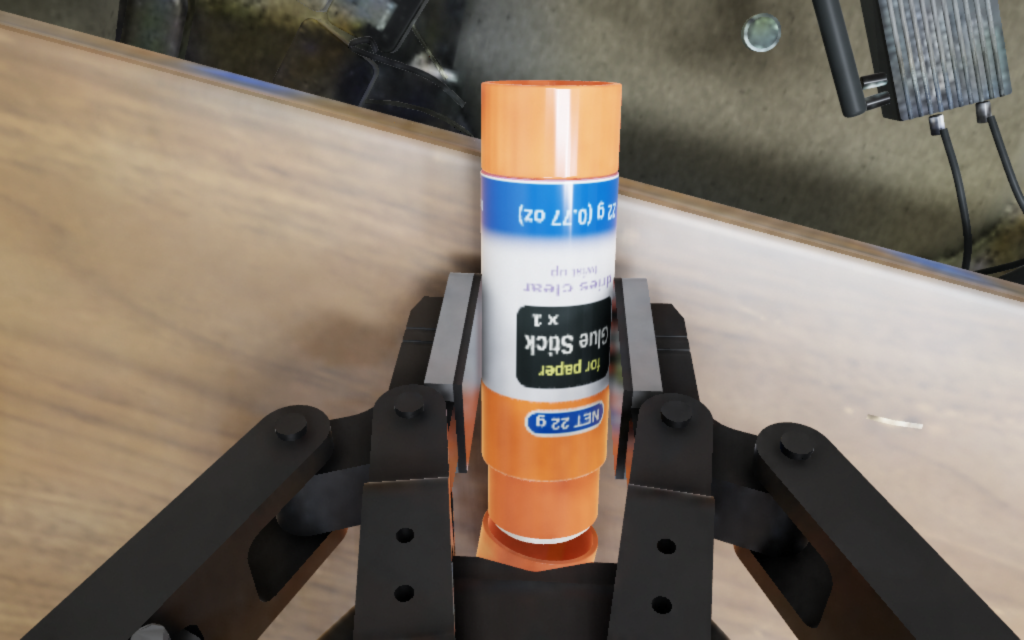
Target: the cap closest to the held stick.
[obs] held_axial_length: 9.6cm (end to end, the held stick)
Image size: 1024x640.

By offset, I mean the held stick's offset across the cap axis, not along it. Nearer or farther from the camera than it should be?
nearer
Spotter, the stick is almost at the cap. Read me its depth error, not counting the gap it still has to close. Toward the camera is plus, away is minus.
+3.8 mm
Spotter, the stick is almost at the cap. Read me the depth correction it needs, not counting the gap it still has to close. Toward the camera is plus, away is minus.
-3.8 mm
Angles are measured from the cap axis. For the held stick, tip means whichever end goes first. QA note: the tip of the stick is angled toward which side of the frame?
Right
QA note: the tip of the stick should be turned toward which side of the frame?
Left
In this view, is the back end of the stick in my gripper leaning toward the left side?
Yes
